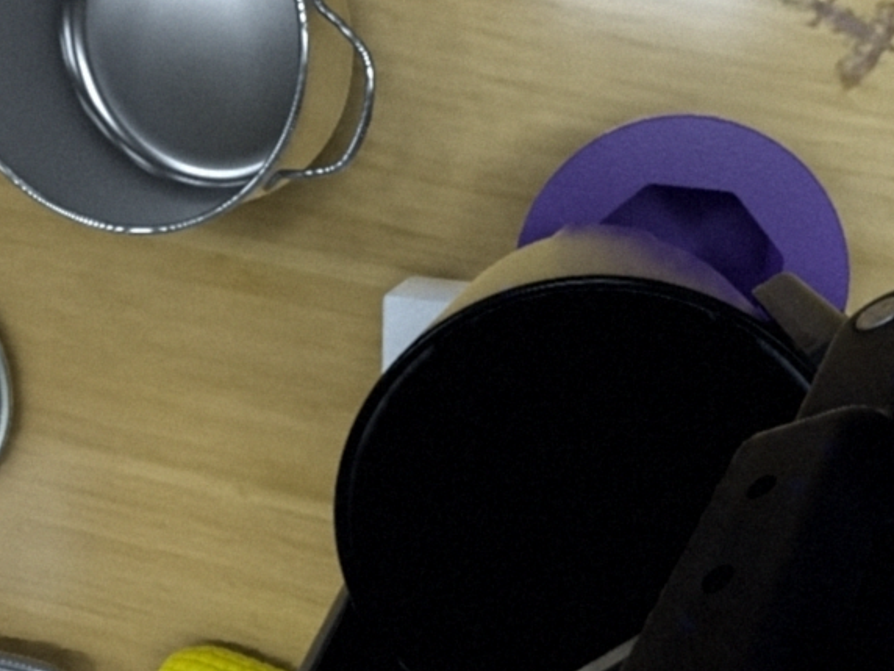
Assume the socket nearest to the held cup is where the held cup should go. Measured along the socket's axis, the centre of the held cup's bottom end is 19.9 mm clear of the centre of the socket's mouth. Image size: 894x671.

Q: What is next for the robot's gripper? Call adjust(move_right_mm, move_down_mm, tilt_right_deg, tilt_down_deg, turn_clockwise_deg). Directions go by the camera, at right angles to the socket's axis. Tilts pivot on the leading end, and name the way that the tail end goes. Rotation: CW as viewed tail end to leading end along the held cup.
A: adjust(22.2, -3.4, -4, 0, 0)

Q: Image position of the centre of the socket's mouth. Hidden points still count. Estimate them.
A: [677, 287]

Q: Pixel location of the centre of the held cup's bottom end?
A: [598, 312]

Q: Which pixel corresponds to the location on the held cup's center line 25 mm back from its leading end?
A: [598, 336]

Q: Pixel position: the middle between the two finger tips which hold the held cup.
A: [590, 455]

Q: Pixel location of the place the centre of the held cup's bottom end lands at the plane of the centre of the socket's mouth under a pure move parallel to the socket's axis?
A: [603, 296]

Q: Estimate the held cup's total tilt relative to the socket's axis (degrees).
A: 4
